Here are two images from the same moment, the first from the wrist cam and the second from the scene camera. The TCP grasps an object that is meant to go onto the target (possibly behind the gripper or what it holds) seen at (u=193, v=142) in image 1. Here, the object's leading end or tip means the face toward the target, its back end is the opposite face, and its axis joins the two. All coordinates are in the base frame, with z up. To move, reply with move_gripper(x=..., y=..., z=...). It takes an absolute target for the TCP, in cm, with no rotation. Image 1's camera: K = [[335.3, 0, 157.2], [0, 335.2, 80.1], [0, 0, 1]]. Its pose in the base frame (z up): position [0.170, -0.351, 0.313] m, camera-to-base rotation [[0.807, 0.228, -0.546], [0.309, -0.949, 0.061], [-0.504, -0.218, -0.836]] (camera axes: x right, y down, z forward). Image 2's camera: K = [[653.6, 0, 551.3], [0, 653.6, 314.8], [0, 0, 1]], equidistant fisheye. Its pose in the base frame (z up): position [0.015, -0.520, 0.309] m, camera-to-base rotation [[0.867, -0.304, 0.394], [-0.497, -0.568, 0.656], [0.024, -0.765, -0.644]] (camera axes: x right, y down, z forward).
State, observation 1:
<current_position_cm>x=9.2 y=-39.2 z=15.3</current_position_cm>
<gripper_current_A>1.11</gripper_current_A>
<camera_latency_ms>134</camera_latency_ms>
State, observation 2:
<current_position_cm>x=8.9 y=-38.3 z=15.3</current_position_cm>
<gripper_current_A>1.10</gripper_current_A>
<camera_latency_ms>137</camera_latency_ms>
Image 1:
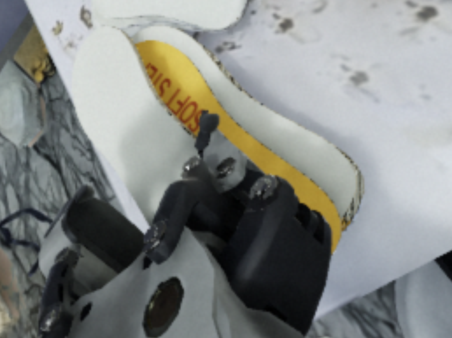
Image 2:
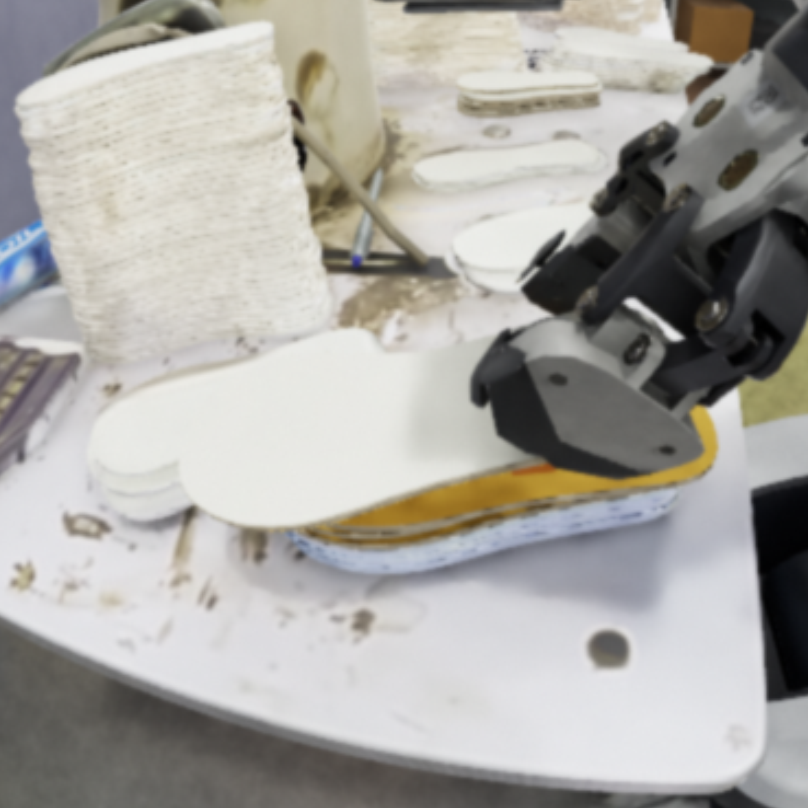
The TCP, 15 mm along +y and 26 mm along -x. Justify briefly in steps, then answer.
Now at x=8.9 y=-38.3 z=15.3
Move by x=-2.6 y=1.5 z=0.0
x: 8.9 - 2.6 = 6.3
y: -38.3 + 1.5 = -36.8
z: 15.3 + 0.0 = 15.3
So: move_gripper(x=6.3, y=-36.8, z=15.3)
